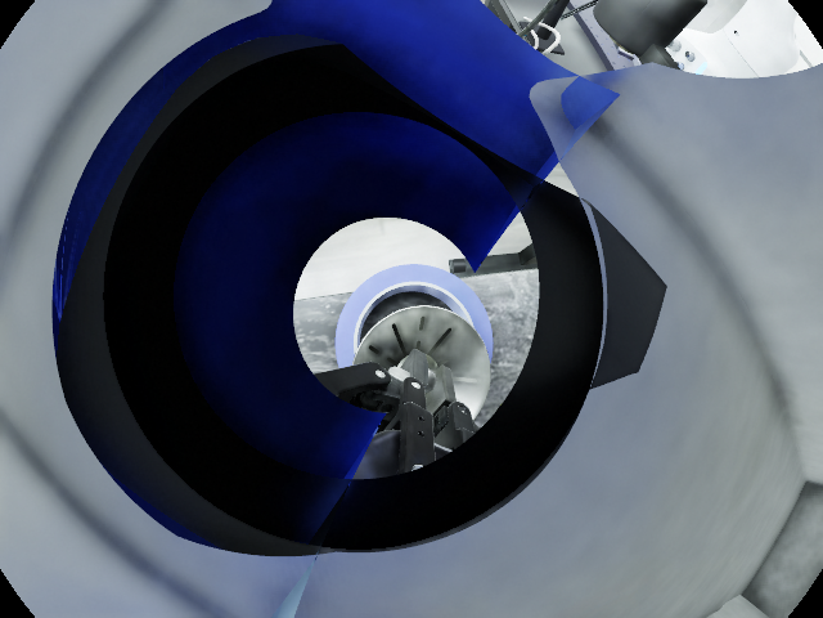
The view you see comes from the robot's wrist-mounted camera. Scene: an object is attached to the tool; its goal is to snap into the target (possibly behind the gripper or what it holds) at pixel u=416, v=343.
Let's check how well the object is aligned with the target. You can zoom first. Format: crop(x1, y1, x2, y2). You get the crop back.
crop(260, 250, 560, 550)
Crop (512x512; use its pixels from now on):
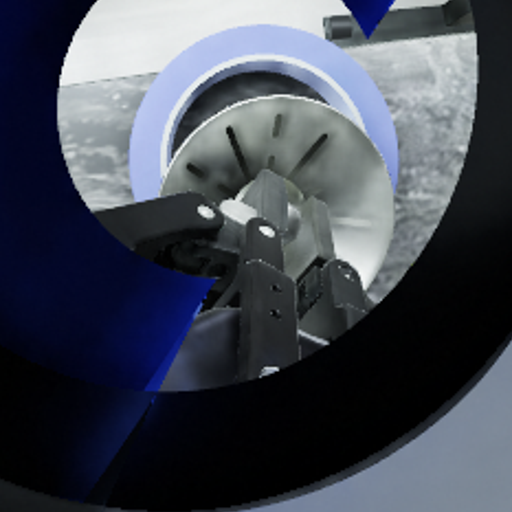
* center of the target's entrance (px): [267, 159]
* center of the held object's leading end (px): [269, 213]
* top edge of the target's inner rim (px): [266, 59]
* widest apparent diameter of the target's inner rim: 200 px
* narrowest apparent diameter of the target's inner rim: 196 px
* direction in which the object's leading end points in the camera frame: [-0.24, 0.03, 0.97]
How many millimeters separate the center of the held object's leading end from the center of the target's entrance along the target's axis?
Unclear when looking along the axis: roughly 0 to 18 mm. A side view would settle it.
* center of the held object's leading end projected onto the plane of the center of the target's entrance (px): [266, 211]
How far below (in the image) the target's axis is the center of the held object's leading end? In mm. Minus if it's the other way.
20
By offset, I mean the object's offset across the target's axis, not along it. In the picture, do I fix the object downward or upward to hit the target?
Fix it upward in the picture.
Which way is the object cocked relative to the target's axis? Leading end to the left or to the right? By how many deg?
Can't tell exactly from this view: somewhere between 36.0 degrees left and 1.0 degrees left. A closer look or another angle would help.
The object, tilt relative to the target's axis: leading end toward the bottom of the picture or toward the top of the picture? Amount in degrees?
Can't tell exactly from this view: probably between 22.0 degrees up and 13.0 degrees down. A closer look or another angle would help.
